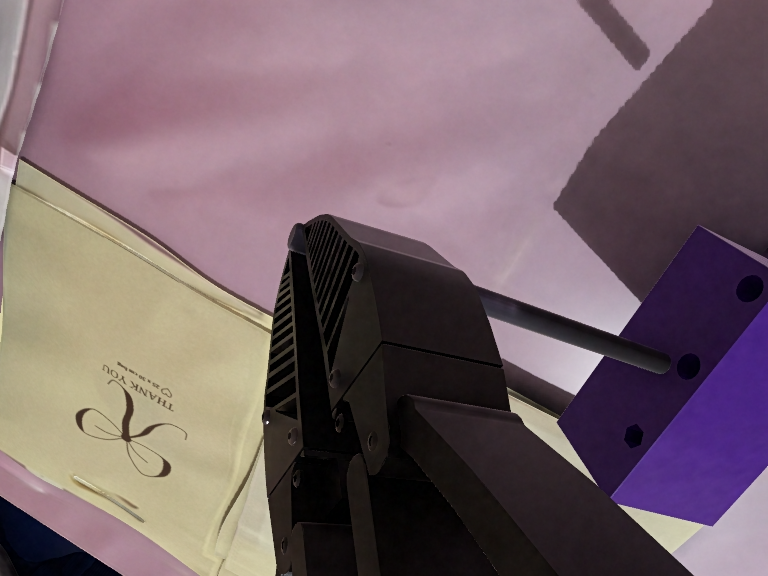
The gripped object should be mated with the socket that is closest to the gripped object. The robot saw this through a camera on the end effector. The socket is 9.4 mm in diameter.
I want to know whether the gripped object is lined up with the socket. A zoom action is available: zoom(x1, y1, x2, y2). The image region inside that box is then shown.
zoom(580, 290, 740, 450)
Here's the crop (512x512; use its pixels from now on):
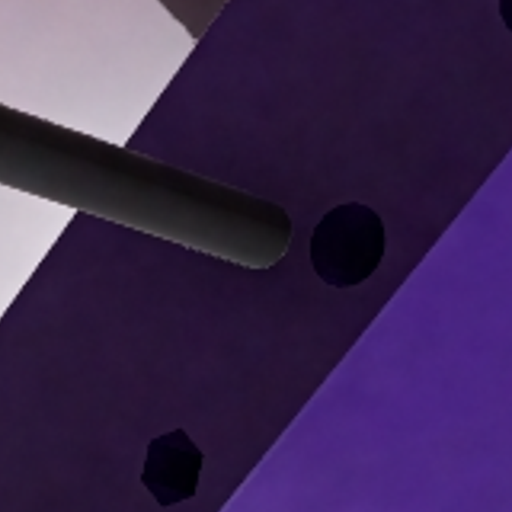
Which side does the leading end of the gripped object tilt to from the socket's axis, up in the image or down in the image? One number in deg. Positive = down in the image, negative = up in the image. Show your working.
Leading end at (266, 236)
30 mm back along its center line: (63, 165)
If it were straight, that would be at (63, 162)
The difference has a component of 3.6 px down in the image
At about 9.5 px/mm, that's 3.6 / 9.5 = 0.4 mm
Its tail end leans asin(0.4 / 30) = 1° that way, so its leading end points up in the image
So: -1
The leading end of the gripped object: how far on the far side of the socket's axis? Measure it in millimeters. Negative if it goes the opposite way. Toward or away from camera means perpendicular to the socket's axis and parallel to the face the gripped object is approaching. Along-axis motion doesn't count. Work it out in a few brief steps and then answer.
Leading end at (266, 236), socket at (347, 244)
Gap along the axis ≈ 5.8 mm
Pushed straight in, it lands at (303, 249)
Its miss has a component of 38.3 px away from the camera
Scale that way ≈ 7.5 px/mm
Offset = 38.3 / 7.5 = 5.1 mm
So: +5.1
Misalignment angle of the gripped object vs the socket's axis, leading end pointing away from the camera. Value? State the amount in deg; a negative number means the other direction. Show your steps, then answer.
Leading end at (266, 236)
30 mm back along its center line: (63, 165)
If it were straight, that would be at (63, 162)
The difference has a component of 1.3 px towards the camera
At about 6.65 px/mm, that's 1.3 / 6.65 = 0.2 mm
Its tail end leans asin(0.2 / 30) = 0° that way
So: 0
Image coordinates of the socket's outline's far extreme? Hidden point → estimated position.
(313, 232)
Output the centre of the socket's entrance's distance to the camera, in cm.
24.1 cm
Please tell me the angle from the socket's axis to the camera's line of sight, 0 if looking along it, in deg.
42°
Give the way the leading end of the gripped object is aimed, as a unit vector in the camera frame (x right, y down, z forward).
[0.88, 0.29, 0.37]
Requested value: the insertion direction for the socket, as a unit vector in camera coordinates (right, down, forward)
[0.88, 0.30, 0.36]
